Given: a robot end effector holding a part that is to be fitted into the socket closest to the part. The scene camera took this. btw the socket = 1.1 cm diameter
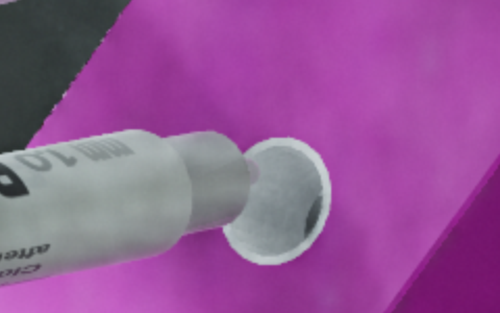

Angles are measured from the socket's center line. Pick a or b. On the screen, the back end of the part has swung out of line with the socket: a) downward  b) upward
a

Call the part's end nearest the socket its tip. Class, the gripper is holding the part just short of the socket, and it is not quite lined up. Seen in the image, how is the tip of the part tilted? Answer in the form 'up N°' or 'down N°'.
up 18.2°

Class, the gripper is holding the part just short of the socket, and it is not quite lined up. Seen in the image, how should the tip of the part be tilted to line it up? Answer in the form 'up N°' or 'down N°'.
down 18.2°

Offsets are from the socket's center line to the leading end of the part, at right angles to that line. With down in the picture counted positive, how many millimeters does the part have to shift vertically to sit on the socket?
2.0 mm

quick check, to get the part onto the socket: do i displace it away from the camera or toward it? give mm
away from the camera, 4.0 mm

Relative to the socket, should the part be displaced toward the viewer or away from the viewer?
Away from the viewer

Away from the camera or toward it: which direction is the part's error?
Toward the camera.
